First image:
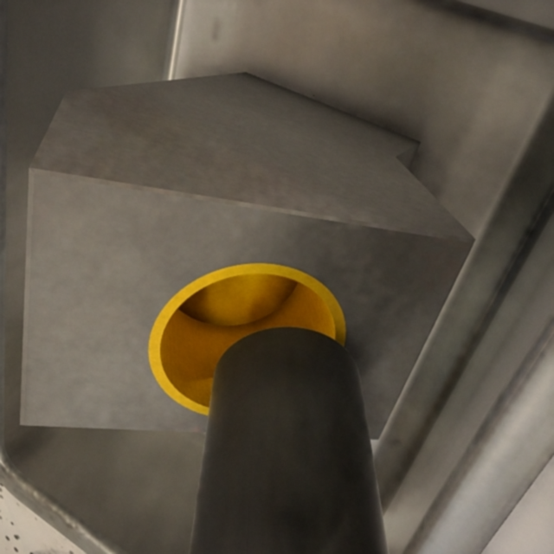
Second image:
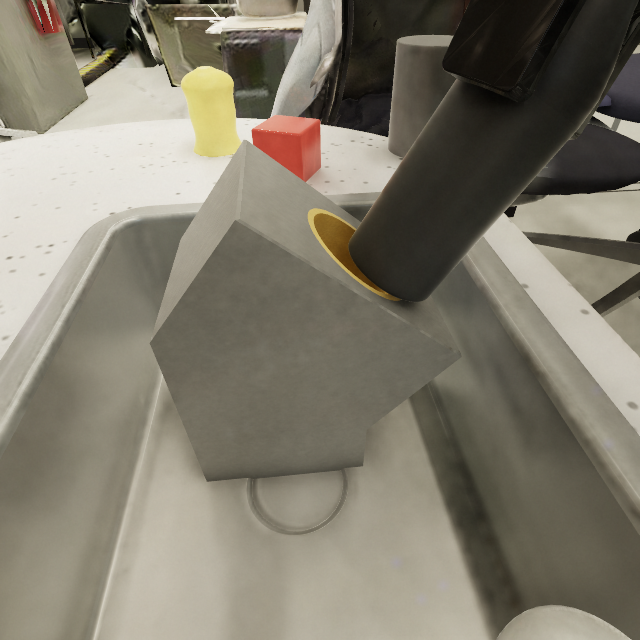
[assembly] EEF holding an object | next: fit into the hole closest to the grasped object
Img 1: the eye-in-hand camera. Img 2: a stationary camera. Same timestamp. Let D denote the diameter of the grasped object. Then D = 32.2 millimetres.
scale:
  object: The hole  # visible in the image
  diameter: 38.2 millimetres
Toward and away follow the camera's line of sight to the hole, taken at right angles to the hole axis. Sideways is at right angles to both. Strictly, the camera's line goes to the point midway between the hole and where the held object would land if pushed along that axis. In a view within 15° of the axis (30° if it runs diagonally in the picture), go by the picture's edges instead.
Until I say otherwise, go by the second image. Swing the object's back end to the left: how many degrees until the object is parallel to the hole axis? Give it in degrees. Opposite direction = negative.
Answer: -7
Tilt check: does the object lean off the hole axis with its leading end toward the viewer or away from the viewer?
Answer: Away
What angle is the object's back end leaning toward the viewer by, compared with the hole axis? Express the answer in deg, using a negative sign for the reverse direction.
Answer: 8
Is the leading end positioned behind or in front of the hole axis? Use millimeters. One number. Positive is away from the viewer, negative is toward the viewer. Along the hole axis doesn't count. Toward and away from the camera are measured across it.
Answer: -0.1
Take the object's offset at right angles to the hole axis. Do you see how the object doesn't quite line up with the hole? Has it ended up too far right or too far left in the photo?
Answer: It's ended up too far right.
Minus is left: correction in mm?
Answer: -11.0 mm
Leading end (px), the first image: (286, 380)
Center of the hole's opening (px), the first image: (249, 348)
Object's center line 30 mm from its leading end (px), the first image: (287, 499)
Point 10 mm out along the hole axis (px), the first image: (256, 379)
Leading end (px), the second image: (388, 269)
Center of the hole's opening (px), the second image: (358, 252)
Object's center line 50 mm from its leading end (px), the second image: (495, 129)
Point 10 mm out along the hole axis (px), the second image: (378, 231)
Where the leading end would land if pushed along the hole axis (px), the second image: (381, 275)
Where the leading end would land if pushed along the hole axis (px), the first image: (283, 371)
